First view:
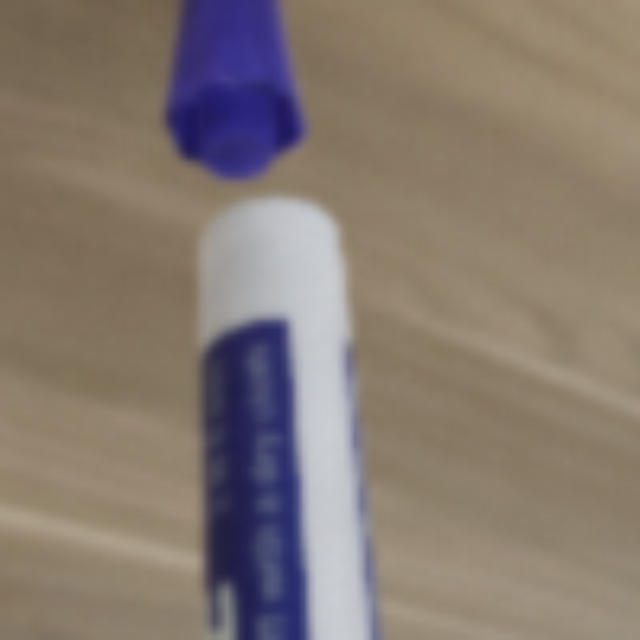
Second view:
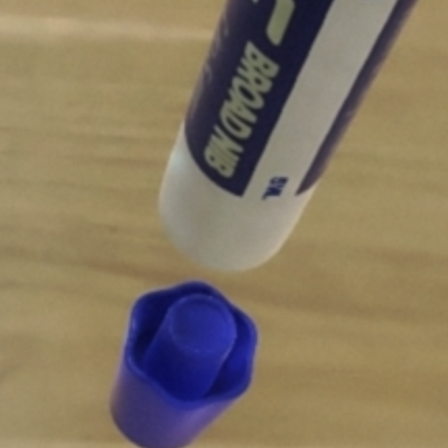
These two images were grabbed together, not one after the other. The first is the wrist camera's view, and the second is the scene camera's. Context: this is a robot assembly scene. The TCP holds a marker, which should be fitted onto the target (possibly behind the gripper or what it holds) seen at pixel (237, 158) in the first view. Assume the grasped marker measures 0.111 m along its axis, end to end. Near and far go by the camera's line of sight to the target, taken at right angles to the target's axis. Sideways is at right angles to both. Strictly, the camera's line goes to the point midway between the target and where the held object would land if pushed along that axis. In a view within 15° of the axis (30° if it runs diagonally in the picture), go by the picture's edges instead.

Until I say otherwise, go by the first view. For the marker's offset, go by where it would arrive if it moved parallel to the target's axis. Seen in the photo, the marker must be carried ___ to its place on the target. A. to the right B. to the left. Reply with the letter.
B
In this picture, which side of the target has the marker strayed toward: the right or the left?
It has strayed toward the right.
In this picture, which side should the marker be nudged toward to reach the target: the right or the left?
It should be nudged toward the left.
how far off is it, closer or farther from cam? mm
closer, 6.2 mm
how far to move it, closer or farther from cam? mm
farther, 6.2 mm
